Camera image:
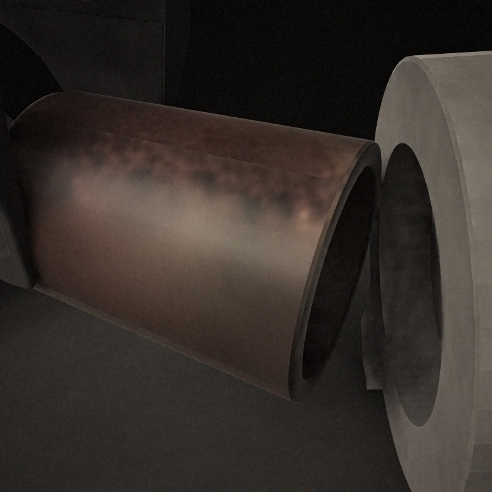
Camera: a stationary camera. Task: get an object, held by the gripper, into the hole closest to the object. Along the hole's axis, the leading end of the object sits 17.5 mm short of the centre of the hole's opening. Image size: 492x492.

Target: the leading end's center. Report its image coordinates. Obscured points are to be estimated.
(342, 274)
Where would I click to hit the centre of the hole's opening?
(403, 282)
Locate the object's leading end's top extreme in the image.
(380, 144)
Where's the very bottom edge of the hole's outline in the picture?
(411, 422)
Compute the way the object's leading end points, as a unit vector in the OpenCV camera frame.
[0.91, 0.27, -0.32]
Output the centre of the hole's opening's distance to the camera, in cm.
18.2 cm
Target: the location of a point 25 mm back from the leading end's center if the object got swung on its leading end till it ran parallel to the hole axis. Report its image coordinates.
(260, 278)
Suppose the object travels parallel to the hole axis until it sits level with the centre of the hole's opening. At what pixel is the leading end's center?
(401, 272)
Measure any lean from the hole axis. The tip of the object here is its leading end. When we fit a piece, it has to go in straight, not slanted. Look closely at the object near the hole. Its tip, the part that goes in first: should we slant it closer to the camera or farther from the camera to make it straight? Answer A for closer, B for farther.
B
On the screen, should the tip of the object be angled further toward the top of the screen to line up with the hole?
Yes
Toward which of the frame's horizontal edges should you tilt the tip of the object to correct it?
Toward the top edge
